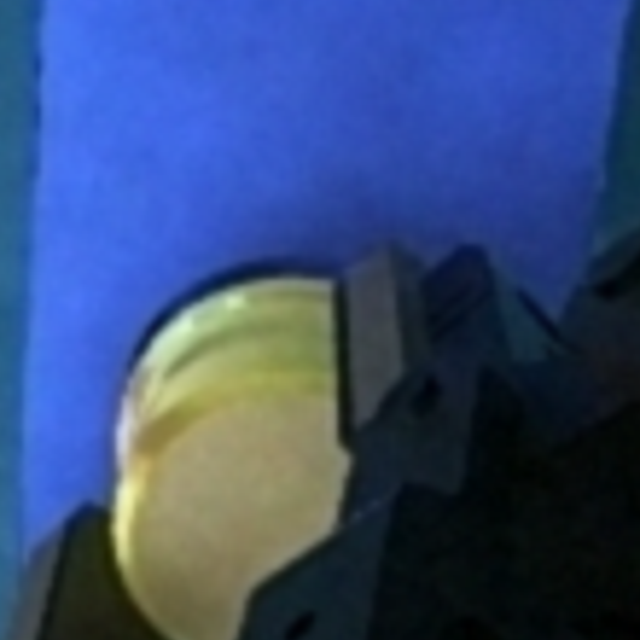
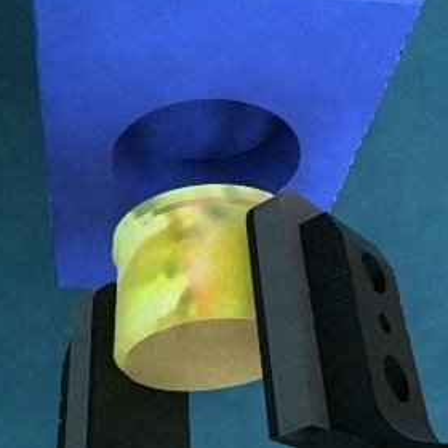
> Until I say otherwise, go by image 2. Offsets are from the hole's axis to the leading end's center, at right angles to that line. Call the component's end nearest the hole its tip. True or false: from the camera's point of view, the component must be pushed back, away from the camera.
False
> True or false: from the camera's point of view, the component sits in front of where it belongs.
False
